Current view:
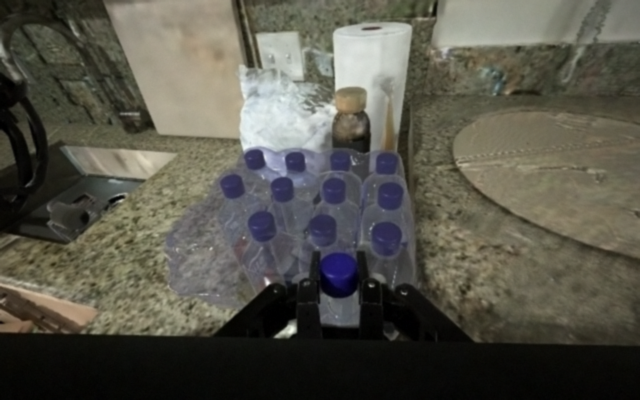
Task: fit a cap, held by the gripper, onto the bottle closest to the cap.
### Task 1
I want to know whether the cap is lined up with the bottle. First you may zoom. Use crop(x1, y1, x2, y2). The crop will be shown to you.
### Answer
crop(290, 240, 390, 340)
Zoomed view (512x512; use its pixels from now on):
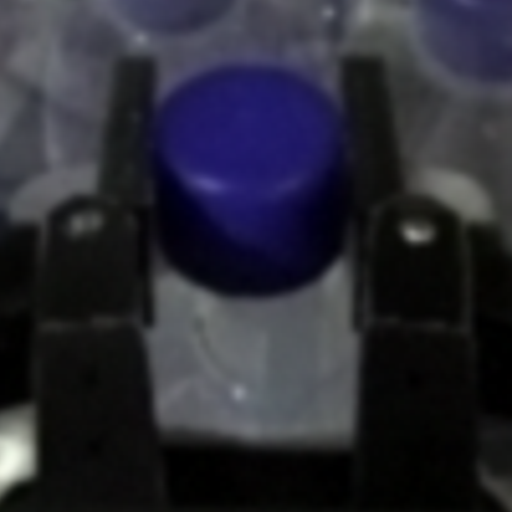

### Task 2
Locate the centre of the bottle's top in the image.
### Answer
[271, 263]

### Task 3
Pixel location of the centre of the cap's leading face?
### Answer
[251, 224]

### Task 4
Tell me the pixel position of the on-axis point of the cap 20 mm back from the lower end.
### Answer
[245, 119]

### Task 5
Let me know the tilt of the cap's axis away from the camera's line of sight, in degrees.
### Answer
45.8 degrees

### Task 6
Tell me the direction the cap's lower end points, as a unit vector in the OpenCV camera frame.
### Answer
[0.08, 0.90, 0.44]

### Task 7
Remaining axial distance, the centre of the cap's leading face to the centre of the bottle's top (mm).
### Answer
8.1 mm

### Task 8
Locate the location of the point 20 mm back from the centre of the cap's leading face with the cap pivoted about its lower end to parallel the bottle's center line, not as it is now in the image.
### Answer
[247, 146]

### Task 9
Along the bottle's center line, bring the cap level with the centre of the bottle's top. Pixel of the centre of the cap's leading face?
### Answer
[253, 253]

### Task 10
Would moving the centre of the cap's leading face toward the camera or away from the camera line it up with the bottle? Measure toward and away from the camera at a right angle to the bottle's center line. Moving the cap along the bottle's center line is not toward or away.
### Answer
toward

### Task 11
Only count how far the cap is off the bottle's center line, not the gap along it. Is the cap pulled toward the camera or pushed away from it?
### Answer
pushed

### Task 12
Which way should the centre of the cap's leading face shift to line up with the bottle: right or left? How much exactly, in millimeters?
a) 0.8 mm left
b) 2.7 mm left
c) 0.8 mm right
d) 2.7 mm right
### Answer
d

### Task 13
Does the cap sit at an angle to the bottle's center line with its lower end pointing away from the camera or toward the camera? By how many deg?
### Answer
toward, 14.6 degrees

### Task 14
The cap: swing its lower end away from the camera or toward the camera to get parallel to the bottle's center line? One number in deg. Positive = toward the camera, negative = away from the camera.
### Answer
-14.6

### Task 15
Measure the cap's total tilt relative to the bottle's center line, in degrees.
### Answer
14.6 degrees
